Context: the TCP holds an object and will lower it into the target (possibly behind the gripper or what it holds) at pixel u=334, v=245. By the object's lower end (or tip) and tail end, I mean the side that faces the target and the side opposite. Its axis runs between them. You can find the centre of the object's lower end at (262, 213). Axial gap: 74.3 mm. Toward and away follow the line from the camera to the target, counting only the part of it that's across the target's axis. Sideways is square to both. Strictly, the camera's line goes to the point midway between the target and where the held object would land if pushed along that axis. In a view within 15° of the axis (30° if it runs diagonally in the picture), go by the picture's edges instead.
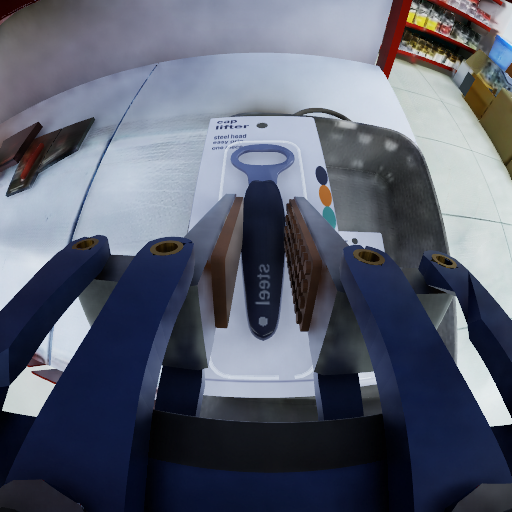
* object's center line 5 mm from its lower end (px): (262, 207)
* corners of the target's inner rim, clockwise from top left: (221, 114), (414, 136), (448, 423), (167, 425)
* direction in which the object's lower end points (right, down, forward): [0.03, 0.41, 0.91]
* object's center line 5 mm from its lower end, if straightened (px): (262, 208)
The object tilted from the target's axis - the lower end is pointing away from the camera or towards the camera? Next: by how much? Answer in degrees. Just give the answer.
towards, 4.3°
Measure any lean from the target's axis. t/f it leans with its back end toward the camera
false
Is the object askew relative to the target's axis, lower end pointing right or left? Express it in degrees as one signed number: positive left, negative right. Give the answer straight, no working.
-1.5
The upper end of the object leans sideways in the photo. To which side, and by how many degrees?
Left, 1.5°
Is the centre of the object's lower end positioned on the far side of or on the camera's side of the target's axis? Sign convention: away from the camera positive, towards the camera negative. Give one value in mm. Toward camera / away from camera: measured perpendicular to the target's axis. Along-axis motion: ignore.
-34.3
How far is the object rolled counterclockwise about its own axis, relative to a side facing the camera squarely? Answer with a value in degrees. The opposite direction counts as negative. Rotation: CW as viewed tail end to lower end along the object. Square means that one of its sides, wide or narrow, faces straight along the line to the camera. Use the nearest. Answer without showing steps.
-0.3
